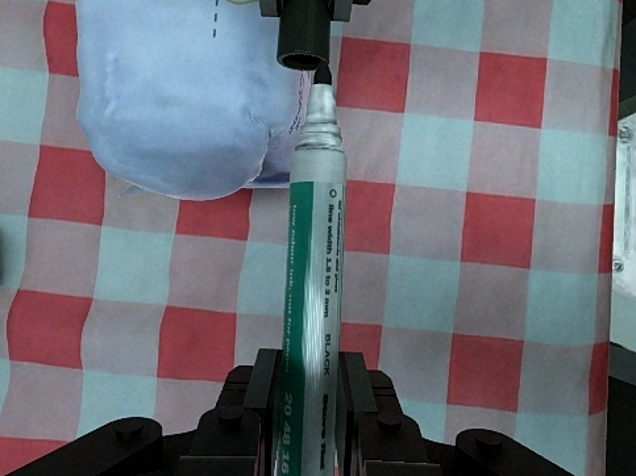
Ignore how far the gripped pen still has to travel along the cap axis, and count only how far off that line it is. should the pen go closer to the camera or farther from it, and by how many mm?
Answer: farther from the camera, 13.3 mm
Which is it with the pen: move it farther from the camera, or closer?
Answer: Move it farther from the camera, 13.3 mm.
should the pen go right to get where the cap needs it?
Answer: no
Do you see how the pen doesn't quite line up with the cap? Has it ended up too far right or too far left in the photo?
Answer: It's ended up too far right.
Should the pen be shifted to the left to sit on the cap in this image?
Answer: Yes
